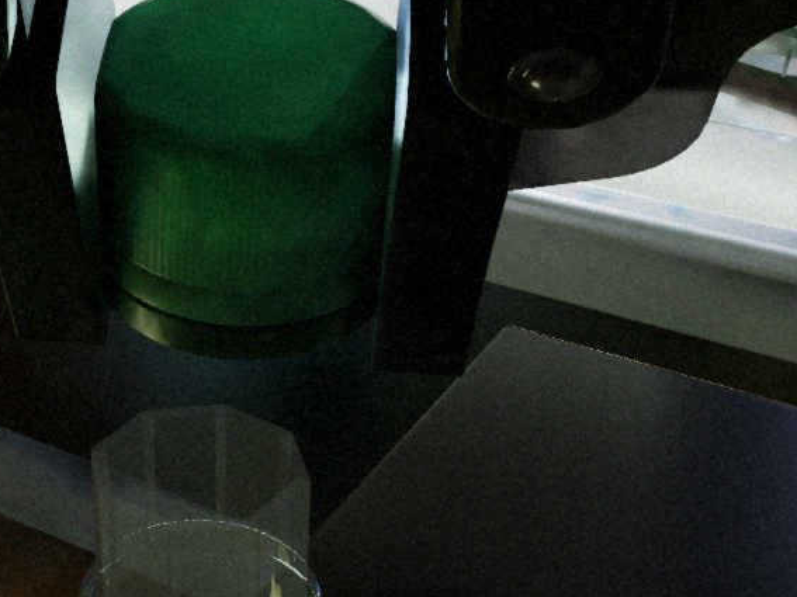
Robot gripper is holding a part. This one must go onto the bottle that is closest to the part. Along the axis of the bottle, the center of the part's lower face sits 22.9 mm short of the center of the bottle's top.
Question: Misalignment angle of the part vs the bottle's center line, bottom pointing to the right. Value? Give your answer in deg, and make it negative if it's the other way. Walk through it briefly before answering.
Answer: Bottom at (241, 261)
20 mm back along its center line: (249, 62)
If it were straight, that would be at (243, 40)
The difference has a component of 4.9 px to the right
At about 12.87 px/mm, that's 4.9 / 12.87 = 0.4 mm
Its upper end leans asin(0.4 / 20) = 1° that way, so its bottom points to the left
=> -1
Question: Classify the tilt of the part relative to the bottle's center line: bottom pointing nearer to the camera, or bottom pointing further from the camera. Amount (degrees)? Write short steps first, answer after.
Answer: If it were straight, the part would be seen about 61° from end-on
It's seen about 50° from end-on
Its upper end leans 61 - 50 = 11° nearer to the camera, so its bottom points further from the camera
=> 11° further
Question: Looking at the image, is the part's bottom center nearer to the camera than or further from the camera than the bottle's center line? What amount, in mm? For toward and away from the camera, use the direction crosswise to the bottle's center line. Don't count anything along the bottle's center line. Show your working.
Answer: Bottom at (241, 261), bottle at (198, 465)
Gap along the axis ≈ 22.9 mm
Pushed straight on, it lands at (240, 477)
Its miss has a component of 12.2 px nearer to the camera
Scale that way ≈ 6.39 px/mm
Offset = 12.2 / 6.39 = 1.9 mm
=> 1.9 mm nearer
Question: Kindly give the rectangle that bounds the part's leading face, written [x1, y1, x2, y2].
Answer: [93, 173, 391, 363]
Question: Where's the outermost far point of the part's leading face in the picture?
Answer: (240, 173)
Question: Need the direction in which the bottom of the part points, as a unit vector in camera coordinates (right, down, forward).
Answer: [0.05, 0.76, 0.64]
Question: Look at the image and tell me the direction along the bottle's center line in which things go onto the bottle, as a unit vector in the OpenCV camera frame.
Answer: [0.05, 0.87, 0.48]
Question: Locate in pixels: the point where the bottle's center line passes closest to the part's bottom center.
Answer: (196, 250)
